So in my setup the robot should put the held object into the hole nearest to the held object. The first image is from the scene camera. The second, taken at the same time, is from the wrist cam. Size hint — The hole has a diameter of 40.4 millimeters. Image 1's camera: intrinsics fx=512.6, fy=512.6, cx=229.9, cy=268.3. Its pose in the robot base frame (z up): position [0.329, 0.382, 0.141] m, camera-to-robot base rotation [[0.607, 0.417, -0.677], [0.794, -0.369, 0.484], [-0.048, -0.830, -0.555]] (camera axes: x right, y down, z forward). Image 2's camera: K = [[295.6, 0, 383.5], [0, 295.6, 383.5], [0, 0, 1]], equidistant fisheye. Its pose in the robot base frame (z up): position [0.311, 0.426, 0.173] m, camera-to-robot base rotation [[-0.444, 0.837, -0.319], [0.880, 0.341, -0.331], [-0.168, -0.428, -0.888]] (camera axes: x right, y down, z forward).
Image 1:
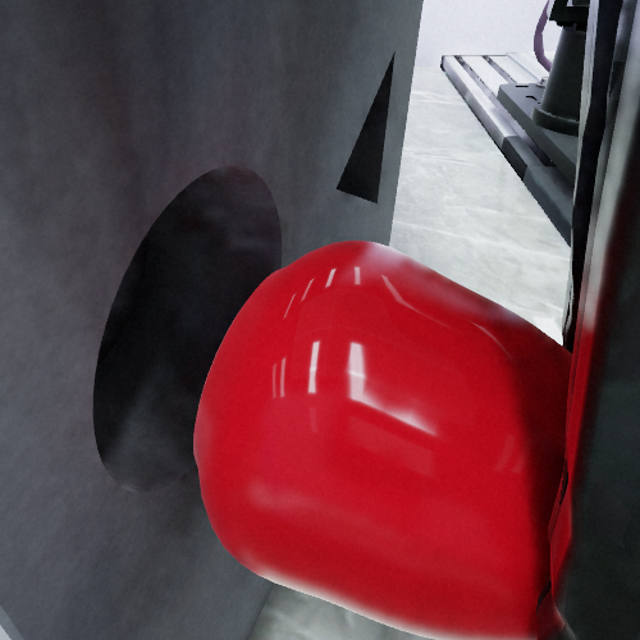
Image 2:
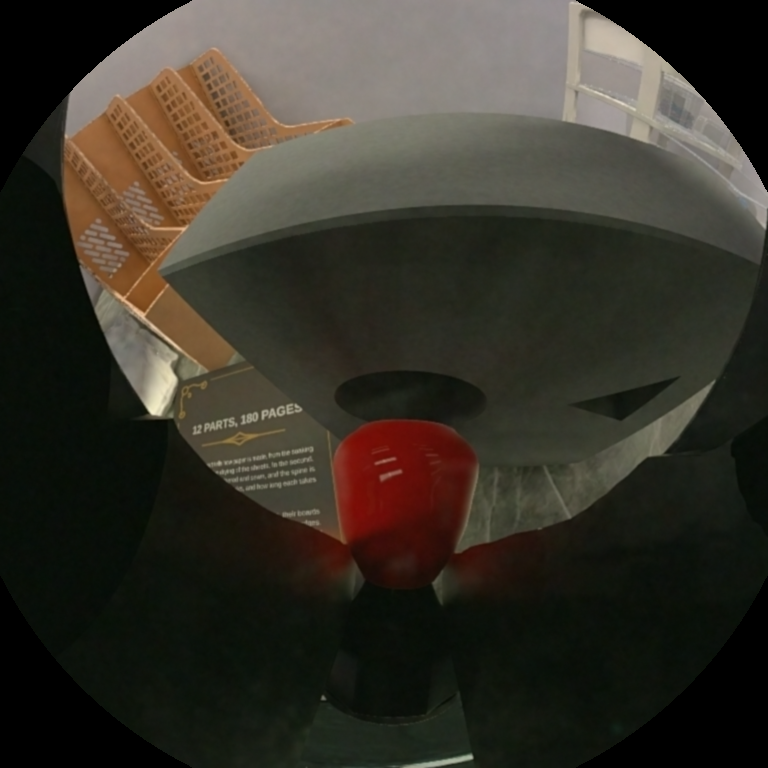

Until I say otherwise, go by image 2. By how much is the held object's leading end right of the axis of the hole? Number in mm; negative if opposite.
-0.5

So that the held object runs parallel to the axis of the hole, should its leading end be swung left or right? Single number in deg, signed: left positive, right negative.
-1

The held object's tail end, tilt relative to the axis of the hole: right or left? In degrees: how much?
1 degree right

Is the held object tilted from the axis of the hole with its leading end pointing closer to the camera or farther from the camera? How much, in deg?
6 degrees closer

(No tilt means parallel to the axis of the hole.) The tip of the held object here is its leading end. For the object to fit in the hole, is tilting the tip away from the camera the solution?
Yes

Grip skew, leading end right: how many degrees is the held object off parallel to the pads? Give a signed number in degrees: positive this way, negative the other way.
1

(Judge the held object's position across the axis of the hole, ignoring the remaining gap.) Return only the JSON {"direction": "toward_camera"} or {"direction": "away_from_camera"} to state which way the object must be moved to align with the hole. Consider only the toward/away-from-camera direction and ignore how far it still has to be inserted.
{"direction": "toward_camera"}

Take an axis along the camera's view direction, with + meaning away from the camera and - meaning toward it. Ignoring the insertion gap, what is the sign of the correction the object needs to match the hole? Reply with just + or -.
-
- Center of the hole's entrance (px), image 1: (210, 329)
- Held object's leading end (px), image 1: (239, 362)
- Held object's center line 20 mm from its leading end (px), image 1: (402, 436)
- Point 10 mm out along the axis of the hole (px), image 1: (284, 355)
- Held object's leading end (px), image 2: (407, 425)
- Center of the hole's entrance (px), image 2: (410, 406)
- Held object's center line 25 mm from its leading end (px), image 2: (403, 519)
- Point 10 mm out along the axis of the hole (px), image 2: (408, 443)
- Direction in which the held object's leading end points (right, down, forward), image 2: [0.06, -0.94, 0.33]
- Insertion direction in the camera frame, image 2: [0.08, -0.90, 0.42]
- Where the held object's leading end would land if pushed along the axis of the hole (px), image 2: (408, 409)
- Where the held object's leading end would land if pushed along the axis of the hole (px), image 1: (209, 350)

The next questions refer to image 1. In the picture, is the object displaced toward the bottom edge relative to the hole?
Yes

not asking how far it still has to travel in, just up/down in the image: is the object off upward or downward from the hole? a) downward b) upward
a

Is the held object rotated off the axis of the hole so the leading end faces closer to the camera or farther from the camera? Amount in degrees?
4 degrees closer
